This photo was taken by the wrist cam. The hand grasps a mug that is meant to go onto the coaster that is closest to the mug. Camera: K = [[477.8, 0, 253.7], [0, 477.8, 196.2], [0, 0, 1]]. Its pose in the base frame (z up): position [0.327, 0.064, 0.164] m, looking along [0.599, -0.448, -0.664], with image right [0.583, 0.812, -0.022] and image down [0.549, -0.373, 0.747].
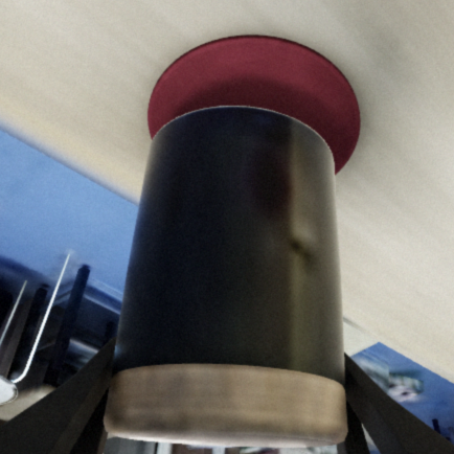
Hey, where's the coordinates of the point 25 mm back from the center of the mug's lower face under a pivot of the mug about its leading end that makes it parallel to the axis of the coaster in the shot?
(238, 211)

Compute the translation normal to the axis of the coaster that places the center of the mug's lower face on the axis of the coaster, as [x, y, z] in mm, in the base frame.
[-1.3, 7.5, 0.0]

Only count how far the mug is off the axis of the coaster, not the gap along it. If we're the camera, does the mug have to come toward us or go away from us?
toward us

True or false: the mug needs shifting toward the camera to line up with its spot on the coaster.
True

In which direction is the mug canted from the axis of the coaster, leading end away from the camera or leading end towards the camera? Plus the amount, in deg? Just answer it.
12° towards

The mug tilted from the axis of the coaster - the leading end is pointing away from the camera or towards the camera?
Towards

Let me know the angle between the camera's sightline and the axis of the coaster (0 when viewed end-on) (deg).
41

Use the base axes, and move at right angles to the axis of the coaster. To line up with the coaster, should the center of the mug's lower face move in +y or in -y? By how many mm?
7 mm +y

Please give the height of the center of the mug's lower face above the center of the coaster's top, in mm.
15

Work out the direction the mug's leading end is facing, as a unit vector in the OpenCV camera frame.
[0.03, -0.86, 0.50]

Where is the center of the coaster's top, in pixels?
(254, 133)

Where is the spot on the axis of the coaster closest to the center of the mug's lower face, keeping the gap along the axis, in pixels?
(253, 157)

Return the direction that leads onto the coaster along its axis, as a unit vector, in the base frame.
[0.00, 0.00, -1.00]

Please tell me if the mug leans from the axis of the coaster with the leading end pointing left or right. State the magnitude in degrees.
0°

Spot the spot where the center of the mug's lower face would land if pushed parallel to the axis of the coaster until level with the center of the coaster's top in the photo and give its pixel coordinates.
(242, 142)

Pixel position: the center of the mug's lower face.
(241, 166)

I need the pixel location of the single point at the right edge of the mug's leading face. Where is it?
(334, 170)
